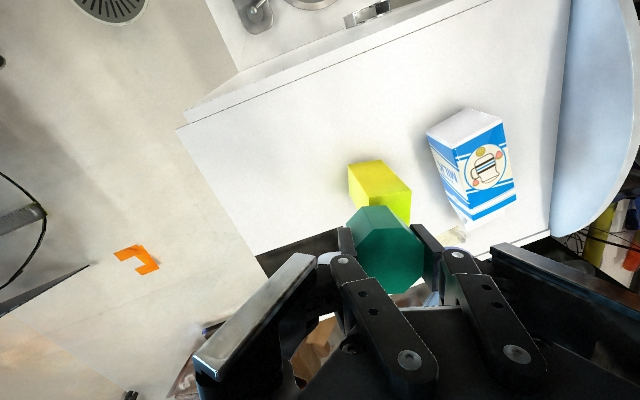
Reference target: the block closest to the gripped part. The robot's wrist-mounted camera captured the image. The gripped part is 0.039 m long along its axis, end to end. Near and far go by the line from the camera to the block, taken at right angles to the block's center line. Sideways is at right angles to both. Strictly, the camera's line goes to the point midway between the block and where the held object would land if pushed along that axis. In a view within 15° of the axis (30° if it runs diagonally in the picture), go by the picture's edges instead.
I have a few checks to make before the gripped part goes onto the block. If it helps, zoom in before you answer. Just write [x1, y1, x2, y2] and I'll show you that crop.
[310, 170, 460, 320]
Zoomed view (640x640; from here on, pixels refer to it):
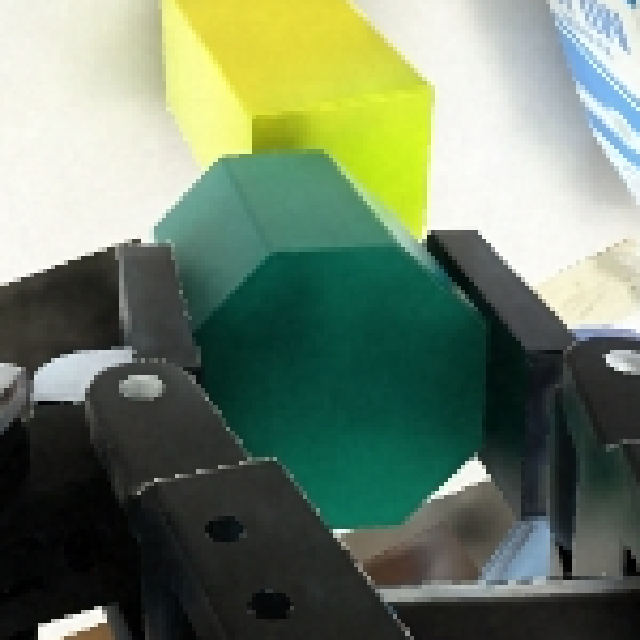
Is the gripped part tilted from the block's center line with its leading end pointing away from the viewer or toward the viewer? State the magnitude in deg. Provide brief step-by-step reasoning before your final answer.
Leading end at [275, 269]
30 mm back along its center line: [320, 359]
If it were straight, that would be at [348, 401]
The difference has a component of 44.5 px toward the viewer
At about 5.61 px/mm, that's 44.5 / 5.61 = 7.9 mm
Its back end leans asin(7.9 / 30) = 15° that way, so its leading end points away from the viewer
=> 15° away
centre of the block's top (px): [342, 181]
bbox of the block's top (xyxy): [249, 85, 438, 272]
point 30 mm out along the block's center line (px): [423, 294]
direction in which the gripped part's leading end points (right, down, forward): [-0.01, -0.27, 0.96]
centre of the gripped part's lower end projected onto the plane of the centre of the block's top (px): [253, 229]
